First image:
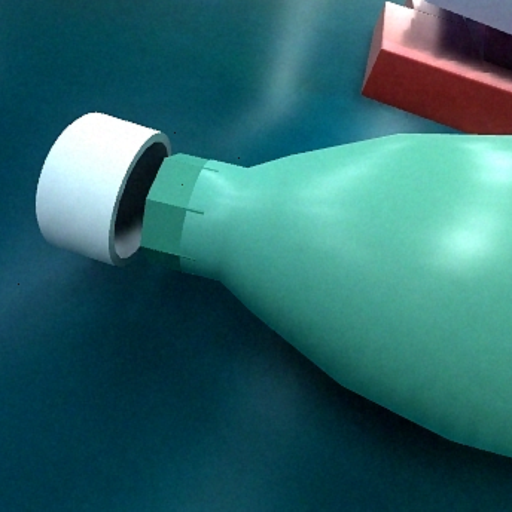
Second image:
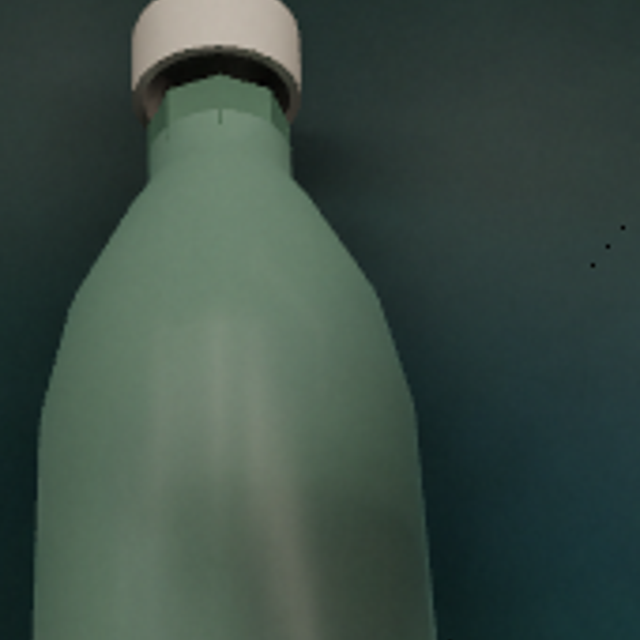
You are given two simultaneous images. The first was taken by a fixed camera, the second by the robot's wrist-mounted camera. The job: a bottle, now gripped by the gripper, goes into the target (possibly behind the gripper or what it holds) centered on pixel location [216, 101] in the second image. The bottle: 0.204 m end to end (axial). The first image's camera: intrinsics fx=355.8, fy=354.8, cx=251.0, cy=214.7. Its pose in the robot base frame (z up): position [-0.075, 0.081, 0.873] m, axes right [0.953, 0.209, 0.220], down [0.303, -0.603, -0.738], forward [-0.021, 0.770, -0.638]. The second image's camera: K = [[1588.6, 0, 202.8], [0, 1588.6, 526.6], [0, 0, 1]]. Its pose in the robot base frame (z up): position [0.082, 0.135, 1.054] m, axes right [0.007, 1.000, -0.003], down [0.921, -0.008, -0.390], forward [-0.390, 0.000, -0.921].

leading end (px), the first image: (165, 207)
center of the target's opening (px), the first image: (144, 200)
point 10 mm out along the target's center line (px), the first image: (187, 213)
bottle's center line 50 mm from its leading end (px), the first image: (391, 262)
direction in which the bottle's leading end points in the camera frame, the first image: [-0.97, -0.24, 0.06]
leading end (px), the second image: (218, 124)
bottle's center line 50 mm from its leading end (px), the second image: (225, 358)
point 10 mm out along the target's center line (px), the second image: (217, 147)
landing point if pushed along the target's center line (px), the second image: (218, 103)
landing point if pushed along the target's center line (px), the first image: (145, 200)
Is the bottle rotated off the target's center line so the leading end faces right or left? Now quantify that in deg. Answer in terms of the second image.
left, 1 deg
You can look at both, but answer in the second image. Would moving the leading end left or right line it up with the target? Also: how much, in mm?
left, 0.3 mm
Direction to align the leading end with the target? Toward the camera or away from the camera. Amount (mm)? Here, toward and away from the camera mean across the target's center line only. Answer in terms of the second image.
toward, 0.4 mm
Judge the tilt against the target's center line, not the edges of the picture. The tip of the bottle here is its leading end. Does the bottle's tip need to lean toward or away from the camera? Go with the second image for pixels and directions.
It needs to lean toward the camera.
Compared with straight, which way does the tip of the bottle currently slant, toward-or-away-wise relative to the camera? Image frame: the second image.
Away from the camera
